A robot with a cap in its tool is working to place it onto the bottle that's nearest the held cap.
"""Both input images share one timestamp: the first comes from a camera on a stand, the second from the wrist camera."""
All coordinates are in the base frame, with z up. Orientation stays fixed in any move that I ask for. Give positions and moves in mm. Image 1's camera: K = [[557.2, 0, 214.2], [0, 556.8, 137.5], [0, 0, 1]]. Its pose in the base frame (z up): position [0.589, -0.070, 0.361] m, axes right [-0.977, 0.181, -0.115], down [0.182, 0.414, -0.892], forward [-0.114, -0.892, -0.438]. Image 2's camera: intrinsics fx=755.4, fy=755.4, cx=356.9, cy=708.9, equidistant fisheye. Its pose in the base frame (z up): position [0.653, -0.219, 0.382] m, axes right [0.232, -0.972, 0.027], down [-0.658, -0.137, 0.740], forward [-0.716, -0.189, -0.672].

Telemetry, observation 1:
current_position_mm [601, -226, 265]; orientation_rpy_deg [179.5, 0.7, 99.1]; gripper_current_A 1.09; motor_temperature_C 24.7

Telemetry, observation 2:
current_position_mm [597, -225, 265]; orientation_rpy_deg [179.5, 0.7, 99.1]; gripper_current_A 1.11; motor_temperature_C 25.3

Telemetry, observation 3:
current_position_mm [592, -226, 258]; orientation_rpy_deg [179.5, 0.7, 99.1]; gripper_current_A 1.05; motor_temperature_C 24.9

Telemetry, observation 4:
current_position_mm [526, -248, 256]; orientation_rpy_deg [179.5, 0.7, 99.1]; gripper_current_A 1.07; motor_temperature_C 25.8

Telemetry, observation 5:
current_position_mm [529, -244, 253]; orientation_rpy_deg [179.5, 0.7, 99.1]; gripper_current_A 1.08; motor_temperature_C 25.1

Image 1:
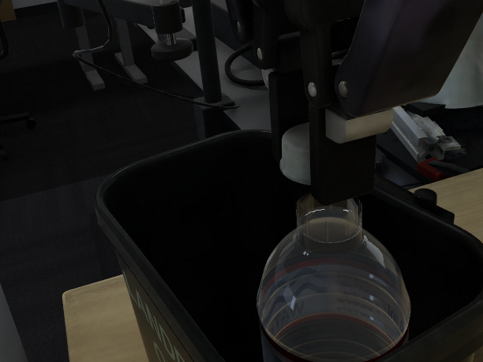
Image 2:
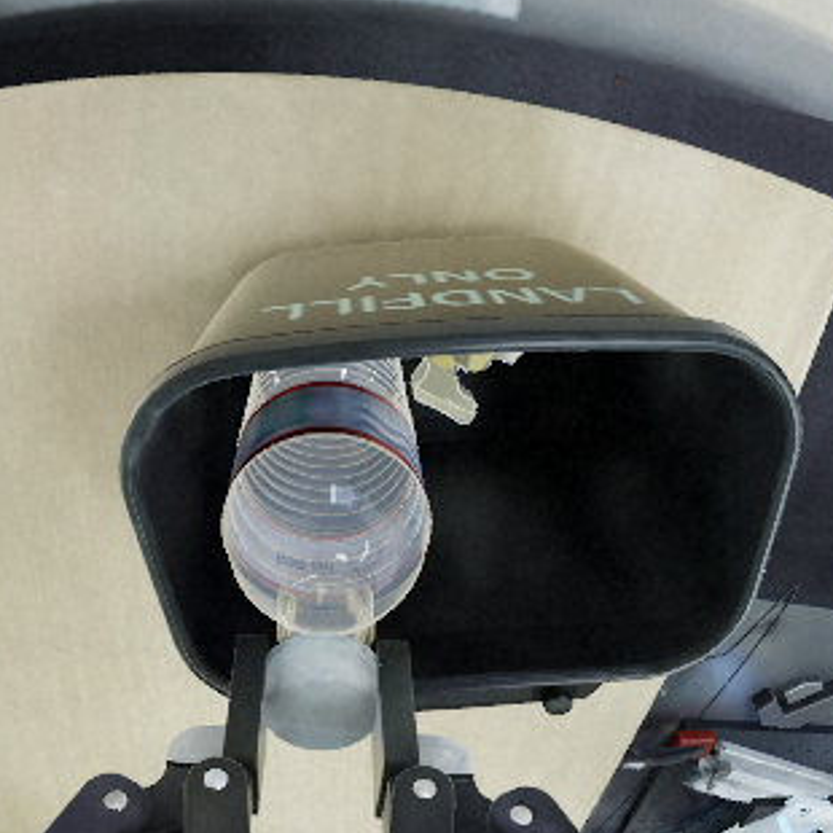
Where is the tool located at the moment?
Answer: [529, -244, 253]
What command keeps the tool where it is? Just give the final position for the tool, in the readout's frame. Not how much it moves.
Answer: [529, -244, 253]
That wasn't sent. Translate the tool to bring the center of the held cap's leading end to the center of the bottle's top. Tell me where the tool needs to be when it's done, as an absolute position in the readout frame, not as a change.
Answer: [525, -246, 234]
